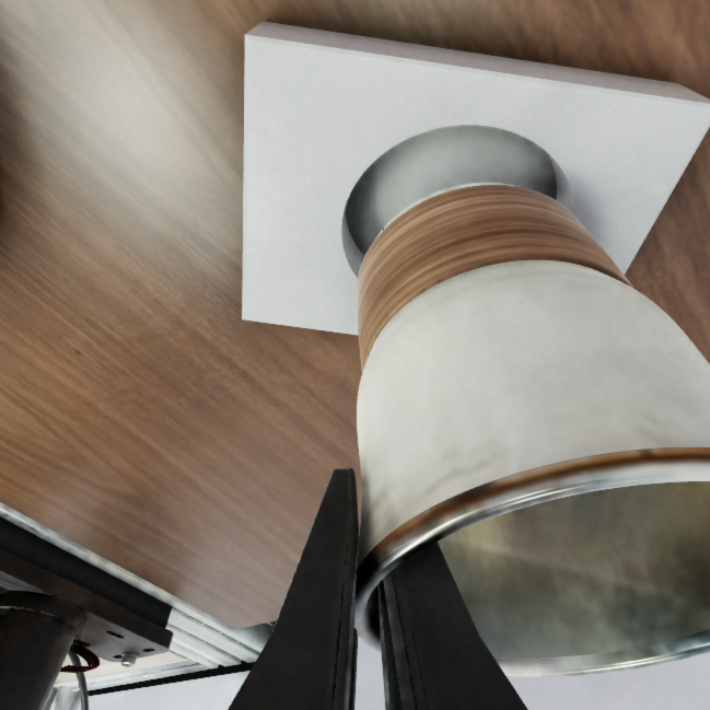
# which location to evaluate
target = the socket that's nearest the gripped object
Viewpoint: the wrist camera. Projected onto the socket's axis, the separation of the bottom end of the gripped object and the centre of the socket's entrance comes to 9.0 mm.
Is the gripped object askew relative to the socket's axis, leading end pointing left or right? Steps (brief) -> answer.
Leading end at (466, 273)
50 mm back along its center line: (521, 416)
If it were straight, that would be at (503, 413)
The difference has a component of 17.0 px right
At about 4.72 px/mm, that's 17.0 / 4.72 = 3.6 mm
Its tail end leans asin(3.6 / 50) = 4° that way, so its leading end points left
Answer: left
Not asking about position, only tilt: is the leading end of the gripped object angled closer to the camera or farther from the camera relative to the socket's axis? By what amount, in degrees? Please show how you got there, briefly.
If it were straight, the gripped object would be seen about 39° from end-on
It's seen about 42° from end-on
Its tail end leans 42 - 39 = 3° farther from the camera, so its leading end points closer to the camera
Answer: closer, 3°
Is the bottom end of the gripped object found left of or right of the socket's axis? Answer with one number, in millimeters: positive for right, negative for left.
0.5
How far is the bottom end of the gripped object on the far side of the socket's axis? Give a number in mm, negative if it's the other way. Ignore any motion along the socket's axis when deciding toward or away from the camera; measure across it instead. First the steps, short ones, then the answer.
Leading end at (466, 273), socket at (455, 234)
Gap along the axis ≈ 9.0 mm
Pushed straight in, it lands at (462, 256)
Its miss has a component of 22.9 px farther from the camera
Scale that way ≈ 2.55 px/mm
Offset = 22.9 / 2.55 = 9.0 mm
Answer: 9.0
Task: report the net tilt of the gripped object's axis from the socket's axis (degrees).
5°
